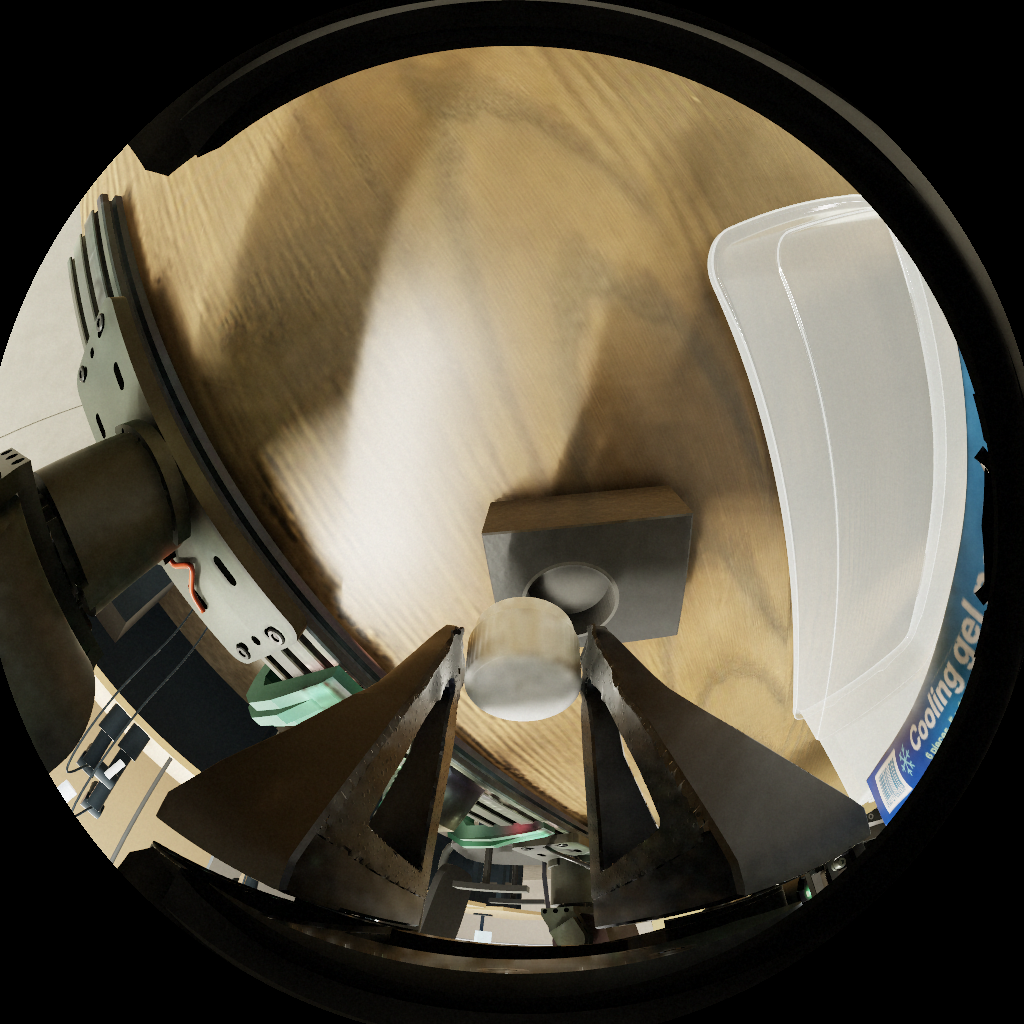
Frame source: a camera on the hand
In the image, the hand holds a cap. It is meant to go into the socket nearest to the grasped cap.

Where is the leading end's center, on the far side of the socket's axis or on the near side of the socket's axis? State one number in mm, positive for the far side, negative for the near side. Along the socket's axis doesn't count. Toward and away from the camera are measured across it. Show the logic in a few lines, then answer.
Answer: Leading end at (524, 635), socket at (570, 603)
Gap along the axis ≈ 21.6 mm
Pushed straight in, it lands at (526, 591)
Its miss has a component of 13.3 px to the near side
Scale that way ≈ 2.31 px/mm
Offset = 13.3 / 2.31 = 5.8 mm
Final answer: -5.8
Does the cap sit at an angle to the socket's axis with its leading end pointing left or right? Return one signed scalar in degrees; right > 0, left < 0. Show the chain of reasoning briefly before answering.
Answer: Leading end at (524, 635)
20 mm back along its center line: (522, 688)
If it were straight, that would be at (521, 688)
The difference has a component of 1.9 px right
At about 4.02 px/mm, that's 1.9 / 4.02 = 0.5 mm
Its tail end leans asin(0.5 / 20) = 1° that way, so its leading end points left
Final answer: -1
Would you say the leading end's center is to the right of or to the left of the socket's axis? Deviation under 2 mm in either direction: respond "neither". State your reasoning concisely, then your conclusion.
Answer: Leading end at (524, 635), socket at (570, 603)
Gap along the axis ≈ 21.6 mm
Pushed straight in, it lands at (526, 591)
Its miss has a component of 44.0 px left
Scale that way ≈ 2.93 px/mm
Offset = 44.0 / 2.93 = 15.0 mm
Final answer: Left
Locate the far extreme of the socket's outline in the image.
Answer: (570, 635)
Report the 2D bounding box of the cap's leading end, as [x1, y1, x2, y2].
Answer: [474, 596, 573, 668]
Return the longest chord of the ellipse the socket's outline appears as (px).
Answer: 91 px
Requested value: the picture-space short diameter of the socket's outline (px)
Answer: 70 px
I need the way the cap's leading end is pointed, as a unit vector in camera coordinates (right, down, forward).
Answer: [0.04, -0.39, 0.92]
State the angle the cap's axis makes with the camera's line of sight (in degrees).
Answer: 42°
